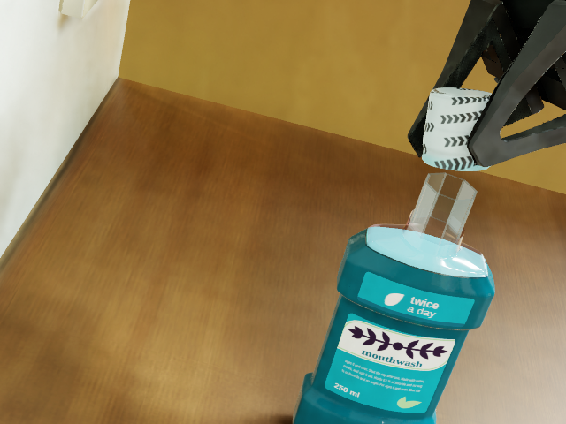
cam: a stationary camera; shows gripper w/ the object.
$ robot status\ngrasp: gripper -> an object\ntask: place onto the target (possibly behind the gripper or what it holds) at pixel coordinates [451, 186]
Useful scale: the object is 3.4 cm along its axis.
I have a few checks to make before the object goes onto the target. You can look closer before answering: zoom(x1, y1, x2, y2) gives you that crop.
zoom(340, 20, 530, 210)
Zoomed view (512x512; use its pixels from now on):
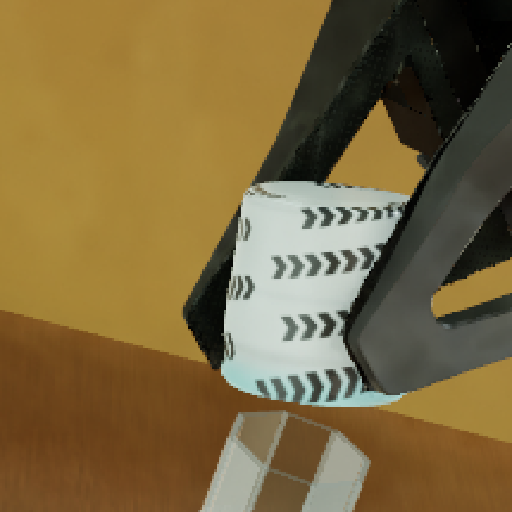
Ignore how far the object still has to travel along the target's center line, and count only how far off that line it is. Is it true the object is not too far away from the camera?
No
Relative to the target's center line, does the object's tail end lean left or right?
left
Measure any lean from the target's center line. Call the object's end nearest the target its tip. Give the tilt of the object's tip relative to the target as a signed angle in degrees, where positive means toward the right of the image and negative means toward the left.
+13.8°
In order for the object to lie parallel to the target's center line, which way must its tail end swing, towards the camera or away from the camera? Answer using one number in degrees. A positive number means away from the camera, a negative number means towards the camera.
-12.2
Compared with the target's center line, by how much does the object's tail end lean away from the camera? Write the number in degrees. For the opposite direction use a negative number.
+12.2
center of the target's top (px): (300, 448)
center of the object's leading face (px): (313, 386)
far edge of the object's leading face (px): (325, 368)
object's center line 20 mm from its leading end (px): (326, 273)
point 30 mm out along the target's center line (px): (356, 299)
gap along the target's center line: 10.5 mm
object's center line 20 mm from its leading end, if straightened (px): (350, 286)
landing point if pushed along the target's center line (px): (294, 437)
